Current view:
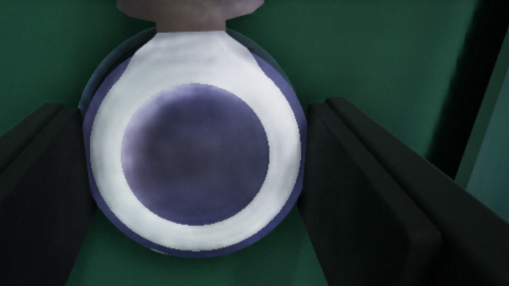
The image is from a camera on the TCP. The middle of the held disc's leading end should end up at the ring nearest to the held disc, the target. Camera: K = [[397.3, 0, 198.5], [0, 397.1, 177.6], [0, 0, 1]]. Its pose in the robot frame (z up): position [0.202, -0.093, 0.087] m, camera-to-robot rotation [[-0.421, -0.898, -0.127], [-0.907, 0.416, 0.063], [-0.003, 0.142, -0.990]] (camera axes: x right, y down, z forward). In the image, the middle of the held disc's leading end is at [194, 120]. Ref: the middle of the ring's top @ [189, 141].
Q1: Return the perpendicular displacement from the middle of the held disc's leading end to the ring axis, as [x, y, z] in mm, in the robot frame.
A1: [-3.5, 3.0, 0.0]
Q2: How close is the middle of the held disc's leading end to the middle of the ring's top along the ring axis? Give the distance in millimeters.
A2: Unclear when looking along the axis: roughly 4 to 15 mm. A side view would settle it.
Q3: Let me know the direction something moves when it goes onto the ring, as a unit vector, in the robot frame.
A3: [0.00, 0.00, -1.00]
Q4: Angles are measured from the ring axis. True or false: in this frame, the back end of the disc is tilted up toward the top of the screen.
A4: False
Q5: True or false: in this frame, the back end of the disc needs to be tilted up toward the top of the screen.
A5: True
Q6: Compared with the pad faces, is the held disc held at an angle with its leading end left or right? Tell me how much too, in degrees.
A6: 0°
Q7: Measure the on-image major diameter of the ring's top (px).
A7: 233
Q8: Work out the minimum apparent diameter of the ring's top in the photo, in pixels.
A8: 228
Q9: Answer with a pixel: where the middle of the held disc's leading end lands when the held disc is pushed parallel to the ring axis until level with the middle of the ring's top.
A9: [194, 120]
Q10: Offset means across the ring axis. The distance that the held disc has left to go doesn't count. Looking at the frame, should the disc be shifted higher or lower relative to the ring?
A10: Lower
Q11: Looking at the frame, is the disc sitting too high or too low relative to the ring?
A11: Too high
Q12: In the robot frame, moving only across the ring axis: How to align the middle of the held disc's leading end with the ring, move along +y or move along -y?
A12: +y
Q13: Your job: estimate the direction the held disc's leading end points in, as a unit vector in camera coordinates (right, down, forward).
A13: [0.01, -0.35, 0.94]
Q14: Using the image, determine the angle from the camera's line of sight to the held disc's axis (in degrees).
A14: 12
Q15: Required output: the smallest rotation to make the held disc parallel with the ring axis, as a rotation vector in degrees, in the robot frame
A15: [6, 11, 0]
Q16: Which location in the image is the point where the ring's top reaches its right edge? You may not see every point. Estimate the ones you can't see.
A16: [306, 141]
